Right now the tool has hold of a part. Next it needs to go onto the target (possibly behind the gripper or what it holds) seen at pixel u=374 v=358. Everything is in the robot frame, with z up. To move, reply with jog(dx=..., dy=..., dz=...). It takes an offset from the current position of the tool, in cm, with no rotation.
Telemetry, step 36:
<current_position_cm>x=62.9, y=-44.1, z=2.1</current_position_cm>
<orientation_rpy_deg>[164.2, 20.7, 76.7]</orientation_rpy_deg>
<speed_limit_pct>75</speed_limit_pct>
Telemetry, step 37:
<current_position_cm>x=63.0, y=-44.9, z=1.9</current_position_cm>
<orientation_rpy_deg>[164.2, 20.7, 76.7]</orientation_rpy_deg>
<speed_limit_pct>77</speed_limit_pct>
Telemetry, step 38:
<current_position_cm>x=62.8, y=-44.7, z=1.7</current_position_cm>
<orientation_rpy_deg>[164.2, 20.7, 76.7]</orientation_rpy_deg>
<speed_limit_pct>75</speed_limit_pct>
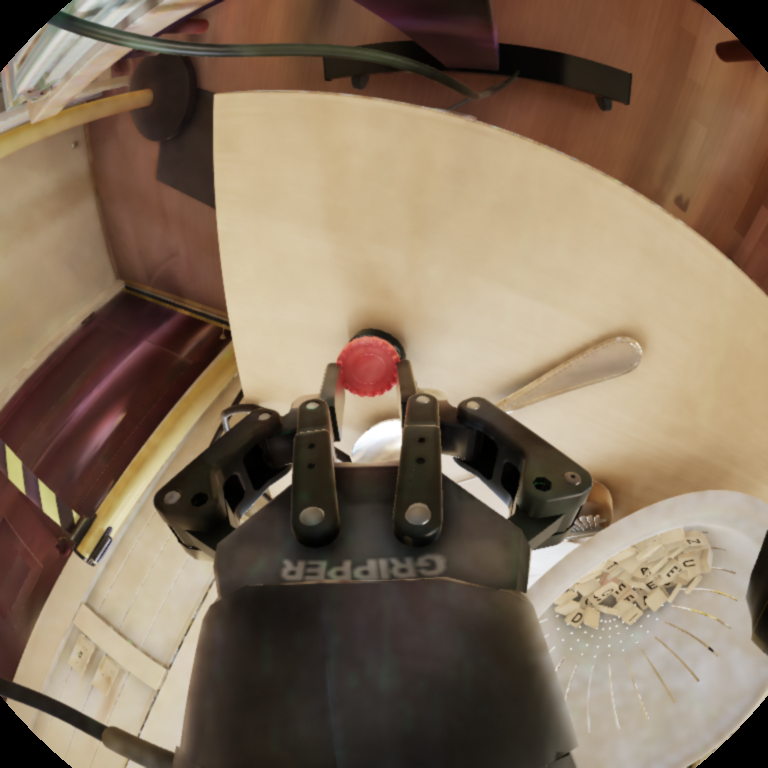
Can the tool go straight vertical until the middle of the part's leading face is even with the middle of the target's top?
jog(dx=0.0, dy=0.0, dz=-0.9)

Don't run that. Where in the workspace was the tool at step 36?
x=62.9, y=-44.1, z=2.1

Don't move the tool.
jog(dx=0.0, dy=0.0, dz=0.0)
